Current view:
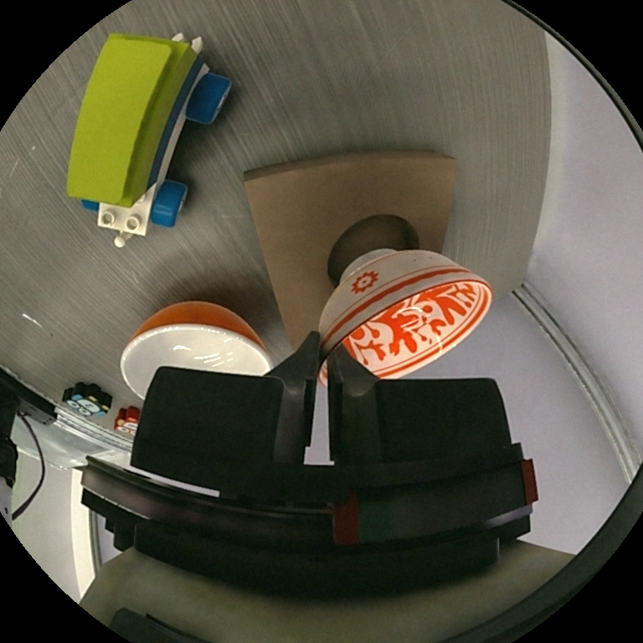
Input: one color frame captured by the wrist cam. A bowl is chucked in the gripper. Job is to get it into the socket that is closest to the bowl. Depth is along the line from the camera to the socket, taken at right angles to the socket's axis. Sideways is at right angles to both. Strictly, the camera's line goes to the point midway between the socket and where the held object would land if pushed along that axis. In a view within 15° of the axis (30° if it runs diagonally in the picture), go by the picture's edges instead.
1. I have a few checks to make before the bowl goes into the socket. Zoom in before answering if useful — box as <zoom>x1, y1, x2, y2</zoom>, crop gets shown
<zoom>260, 190, 460, 390</zoom>
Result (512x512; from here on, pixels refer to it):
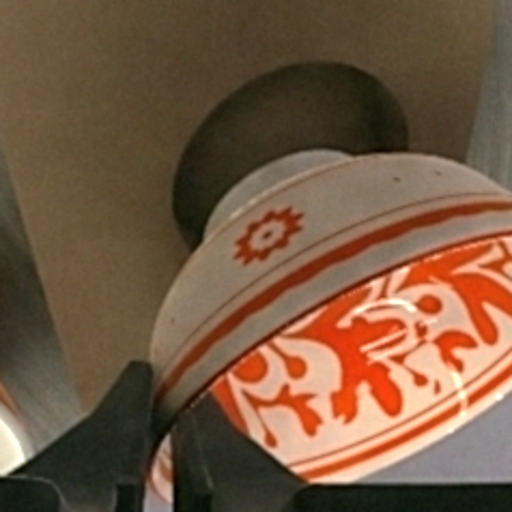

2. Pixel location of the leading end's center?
(289, 219)

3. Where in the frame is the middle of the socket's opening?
(297, 180)

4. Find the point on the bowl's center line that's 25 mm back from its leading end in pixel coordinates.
(328, 288)

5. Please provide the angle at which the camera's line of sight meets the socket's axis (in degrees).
43

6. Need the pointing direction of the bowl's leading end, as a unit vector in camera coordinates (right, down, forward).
[-0.29, -0.80, 0.52]

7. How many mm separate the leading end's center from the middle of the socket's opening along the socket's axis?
5.5 mm

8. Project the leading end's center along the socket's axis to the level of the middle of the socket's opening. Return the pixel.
(281, 207)

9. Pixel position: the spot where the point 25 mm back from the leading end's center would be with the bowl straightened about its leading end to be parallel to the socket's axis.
(329, 278)

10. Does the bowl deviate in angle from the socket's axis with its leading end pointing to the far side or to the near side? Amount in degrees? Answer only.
9° to the near side

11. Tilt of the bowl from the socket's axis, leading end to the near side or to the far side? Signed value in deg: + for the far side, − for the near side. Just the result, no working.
-9

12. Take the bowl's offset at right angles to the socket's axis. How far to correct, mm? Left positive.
-8.2 mm

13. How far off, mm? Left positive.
8.2 mm

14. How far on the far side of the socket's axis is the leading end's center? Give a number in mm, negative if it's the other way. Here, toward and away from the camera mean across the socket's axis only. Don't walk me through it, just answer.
4.7

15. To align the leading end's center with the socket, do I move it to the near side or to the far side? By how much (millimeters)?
4.7 mm to the near side
